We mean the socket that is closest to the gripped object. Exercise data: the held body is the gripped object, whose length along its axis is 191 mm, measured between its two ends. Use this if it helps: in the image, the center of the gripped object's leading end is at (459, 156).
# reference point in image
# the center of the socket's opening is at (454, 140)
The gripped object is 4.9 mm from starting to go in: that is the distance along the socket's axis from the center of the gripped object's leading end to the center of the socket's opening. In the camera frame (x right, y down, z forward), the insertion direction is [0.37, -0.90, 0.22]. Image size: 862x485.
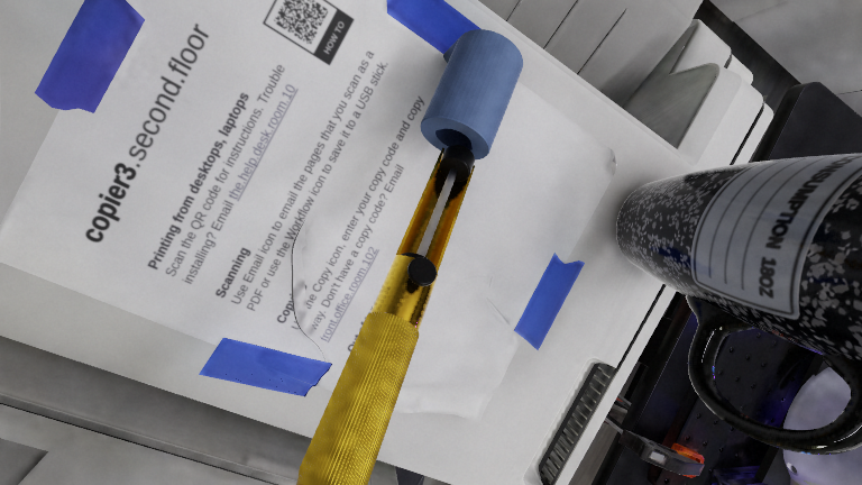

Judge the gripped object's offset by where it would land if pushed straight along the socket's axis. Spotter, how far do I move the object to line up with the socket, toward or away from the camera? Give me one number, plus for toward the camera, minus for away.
+4.4 mm
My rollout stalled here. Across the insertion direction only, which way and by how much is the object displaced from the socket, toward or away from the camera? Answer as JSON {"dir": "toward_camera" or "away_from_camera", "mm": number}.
{"dir": "away_from_camera", "mm": 4.4}
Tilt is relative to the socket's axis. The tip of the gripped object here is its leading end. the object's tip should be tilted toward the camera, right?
yes
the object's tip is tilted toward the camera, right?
no
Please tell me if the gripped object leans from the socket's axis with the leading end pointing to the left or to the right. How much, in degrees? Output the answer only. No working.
left, 0.3°
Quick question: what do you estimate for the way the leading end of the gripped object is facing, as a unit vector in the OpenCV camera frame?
[0.29, -0.76, 0.58]
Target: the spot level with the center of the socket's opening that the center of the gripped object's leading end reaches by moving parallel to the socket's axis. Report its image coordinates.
(462, 148)
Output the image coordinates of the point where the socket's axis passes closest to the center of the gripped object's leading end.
(450, 148)
